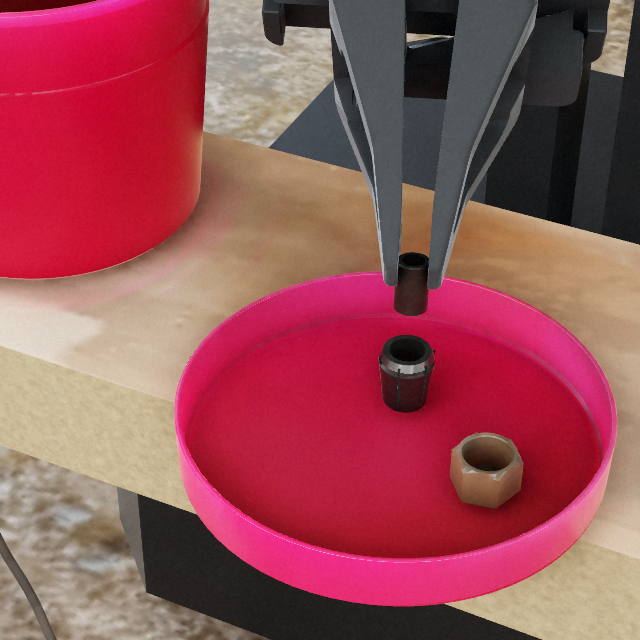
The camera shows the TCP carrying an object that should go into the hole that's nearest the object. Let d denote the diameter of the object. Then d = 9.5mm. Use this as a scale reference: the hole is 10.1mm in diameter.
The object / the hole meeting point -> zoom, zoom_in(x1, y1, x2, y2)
zoom_in(340, 240, 490, 390)
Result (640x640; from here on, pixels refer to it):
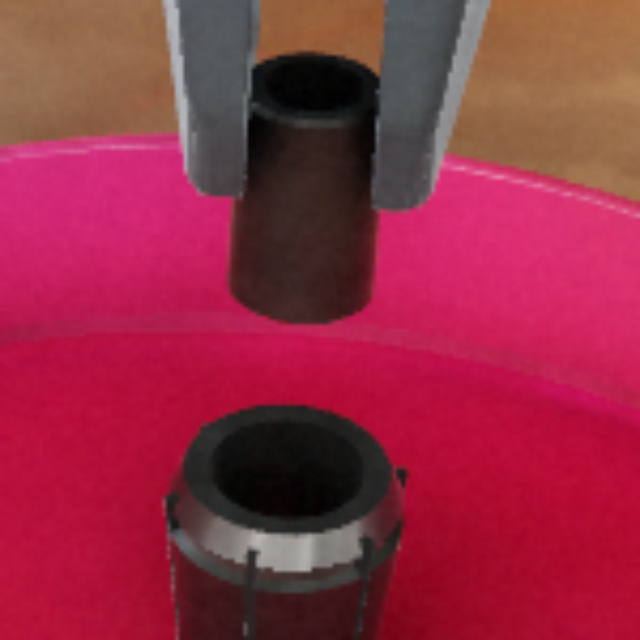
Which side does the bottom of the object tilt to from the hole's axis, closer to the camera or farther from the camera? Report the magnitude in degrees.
7° closer
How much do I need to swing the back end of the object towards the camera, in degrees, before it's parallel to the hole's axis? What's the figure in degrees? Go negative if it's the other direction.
7
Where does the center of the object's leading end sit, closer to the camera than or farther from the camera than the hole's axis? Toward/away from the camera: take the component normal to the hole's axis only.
Farther
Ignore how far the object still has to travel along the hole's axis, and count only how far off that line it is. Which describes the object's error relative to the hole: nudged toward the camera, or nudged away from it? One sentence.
It's nudged away from the camera.
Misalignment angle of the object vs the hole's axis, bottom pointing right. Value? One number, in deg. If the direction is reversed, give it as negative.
-1
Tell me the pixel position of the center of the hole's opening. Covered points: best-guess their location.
[287, 469]
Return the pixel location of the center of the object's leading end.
[300, 290]
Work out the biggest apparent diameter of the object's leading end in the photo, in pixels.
150
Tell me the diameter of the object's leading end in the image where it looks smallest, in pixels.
76
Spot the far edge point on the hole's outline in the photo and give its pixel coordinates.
[290, 420]
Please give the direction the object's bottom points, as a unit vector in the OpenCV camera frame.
[-0.03, 0.85, 0.52]
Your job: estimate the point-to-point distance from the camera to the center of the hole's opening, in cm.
43.6 cm
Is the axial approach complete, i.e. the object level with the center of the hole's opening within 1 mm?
No
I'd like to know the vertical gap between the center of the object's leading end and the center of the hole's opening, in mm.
13.5
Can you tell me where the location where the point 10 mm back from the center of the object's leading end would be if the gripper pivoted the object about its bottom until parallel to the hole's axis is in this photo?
[307, 165]
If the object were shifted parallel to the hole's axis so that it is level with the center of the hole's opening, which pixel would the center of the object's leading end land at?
[291, 453]
